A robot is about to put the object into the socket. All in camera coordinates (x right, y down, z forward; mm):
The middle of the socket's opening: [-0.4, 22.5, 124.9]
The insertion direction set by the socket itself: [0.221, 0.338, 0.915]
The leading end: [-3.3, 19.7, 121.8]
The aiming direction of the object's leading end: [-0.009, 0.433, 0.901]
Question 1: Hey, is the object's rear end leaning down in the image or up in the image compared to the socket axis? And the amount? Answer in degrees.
up, 5°

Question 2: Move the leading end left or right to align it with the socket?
right

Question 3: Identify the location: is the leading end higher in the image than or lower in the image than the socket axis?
higher

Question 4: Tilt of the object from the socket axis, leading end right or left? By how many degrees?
left, 13°
